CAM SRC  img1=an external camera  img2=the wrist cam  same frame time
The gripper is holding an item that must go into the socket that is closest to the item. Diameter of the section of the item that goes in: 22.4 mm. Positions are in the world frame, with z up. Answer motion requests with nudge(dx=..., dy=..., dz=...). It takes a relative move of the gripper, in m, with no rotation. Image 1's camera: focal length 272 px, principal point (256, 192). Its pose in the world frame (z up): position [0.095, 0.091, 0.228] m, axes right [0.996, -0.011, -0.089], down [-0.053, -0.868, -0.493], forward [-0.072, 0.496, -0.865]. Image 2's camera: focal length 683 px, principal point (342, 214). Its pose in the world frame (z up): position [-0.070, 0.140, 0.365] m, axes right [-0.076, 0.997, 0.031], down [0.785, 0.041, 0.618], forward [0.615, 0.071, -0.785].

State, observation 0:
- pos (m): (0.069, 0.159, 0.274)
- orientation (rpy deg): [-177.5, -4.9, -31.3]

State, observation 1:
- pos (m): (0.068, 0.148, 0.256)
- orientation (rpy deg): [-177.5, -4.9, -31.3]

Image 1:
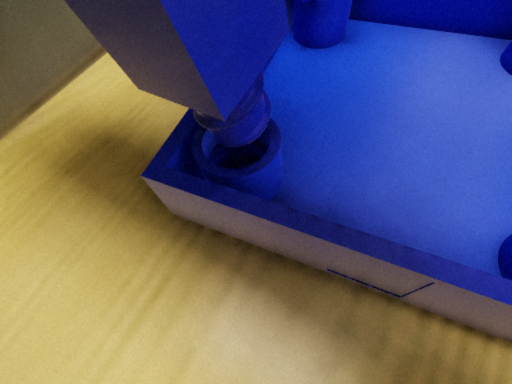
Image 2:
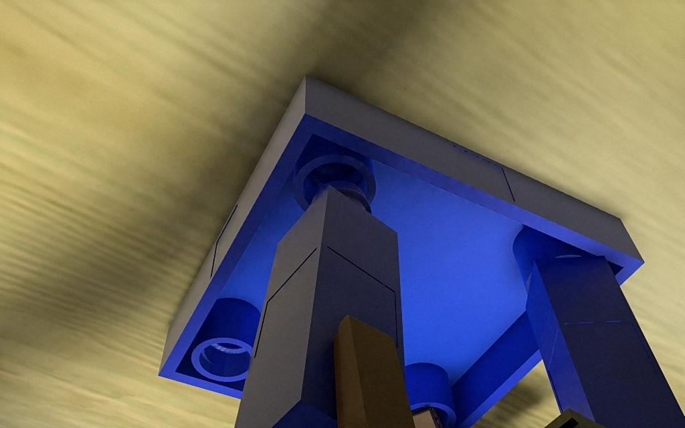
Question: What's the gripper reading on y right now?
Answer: 0.148 m
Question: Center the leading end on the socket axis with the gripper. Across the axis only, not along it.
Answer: nudge(dx=-0.002, dy=-0.002, dz=0.000)
